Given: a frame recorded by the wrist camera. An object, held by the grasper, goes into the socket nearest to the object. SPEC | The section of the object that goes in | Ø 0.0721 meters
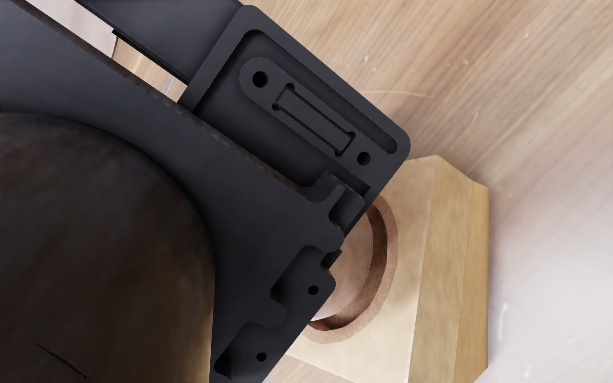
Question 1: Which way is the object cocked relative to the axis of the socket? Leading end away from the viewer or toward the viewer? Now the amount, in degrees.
Away, 18 degrees
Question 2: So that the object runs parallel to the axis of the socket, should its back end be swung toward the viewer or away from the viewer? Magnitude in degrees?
Away, 18 degrees
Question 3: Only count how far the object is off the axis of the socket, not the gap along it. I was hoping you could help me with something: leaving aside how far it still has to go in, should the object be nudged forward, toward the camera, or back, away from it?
forward
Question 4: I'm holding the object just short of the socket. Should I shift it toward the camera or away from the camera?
I should shift it toward the camera.
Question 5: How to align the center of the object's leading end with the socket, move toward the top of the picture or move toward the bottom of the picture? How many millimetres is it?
Down, 0.5 mm
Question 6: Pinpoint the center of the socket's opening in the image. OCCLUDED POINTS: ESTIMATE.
(332, 258)
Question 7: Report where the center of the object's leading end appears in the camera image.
(311, 249)
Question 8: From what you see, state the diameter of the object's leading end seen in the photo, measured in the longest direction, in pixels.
137 px
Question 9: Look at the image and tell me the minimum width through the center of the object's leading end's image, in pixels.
112 px
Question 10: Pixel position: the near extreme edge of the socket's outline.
(383, 276)
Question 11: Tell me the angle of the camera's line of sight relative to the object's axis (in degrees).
34 degrees
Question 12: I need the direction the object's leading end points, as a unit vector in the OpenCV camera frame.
[0.55, 0.29, 0.79]
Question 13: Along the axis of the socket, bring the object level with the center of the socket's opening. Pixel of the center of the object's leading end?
(328, 255)
